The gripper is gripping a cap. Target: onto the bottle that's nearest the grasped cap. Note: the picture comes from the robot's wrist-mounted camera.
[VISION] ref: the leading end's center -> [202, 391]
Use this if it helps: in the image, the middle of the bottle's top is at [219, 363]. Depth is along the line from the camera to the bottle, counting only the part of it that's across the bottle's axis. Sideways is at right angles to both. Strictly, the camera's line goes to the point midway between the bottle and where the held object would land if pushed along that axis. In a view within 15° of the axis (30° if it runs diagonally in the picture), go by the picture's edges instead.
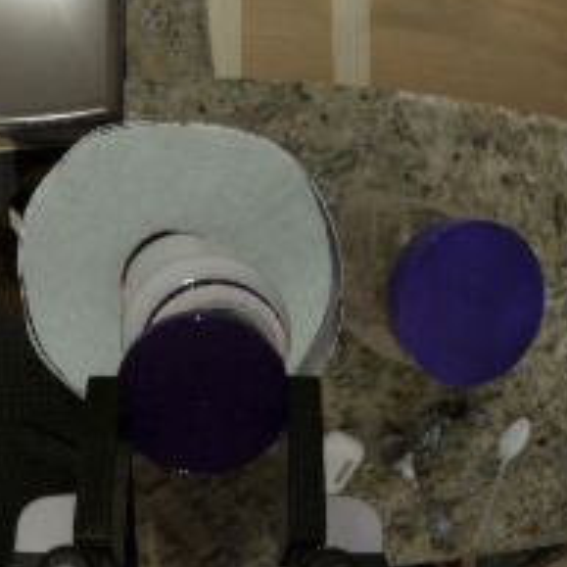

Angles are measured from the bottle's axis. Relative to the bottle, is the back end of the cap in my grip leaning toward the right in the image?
No

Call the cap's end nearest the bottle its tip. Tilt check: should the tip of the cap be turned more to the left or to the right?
left

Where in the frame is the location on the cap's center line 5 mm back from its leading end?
[202, 401]

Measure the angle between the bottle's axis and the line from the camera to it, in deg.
20°

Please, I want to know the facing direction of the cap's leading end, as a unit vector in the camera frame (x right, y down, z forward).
[-0.01, -0.46, 0.89]

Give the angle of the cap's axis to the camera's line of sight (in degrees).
24°

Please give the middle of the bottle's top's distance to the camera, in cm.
16.1 cm

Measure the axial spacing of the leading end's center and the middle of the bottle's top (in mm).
20 mm

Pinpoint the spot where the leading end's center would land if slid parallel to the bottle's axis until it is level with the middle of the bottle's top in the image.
[192, 364]

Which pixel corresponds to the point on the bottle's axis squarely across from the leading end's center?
[232, 390]
